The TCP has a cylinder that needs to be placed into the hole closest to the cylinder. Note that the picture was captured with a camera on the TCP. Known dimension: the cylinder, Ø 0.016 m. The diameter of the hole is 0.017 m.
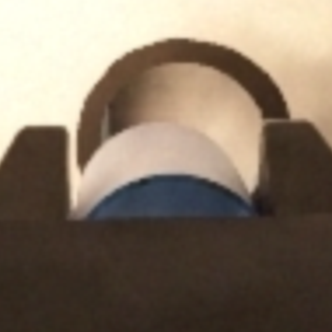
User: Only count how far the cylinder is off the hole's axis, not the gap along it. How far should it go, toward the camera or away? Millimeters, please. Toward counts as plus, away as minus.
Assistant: +2 mm
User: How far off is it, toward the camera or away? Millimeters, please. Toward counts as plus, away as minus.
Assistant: -2 mm
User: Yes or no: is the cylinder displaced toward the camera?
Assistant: No
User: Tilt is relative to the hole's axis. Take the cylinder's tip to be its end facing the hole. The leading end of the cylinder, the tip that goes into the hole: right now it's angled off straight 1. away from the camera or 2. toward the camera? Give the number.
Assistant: 1
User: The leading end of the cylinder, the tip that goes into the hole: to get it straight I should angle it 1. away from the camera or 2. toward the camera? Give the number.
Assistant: 2
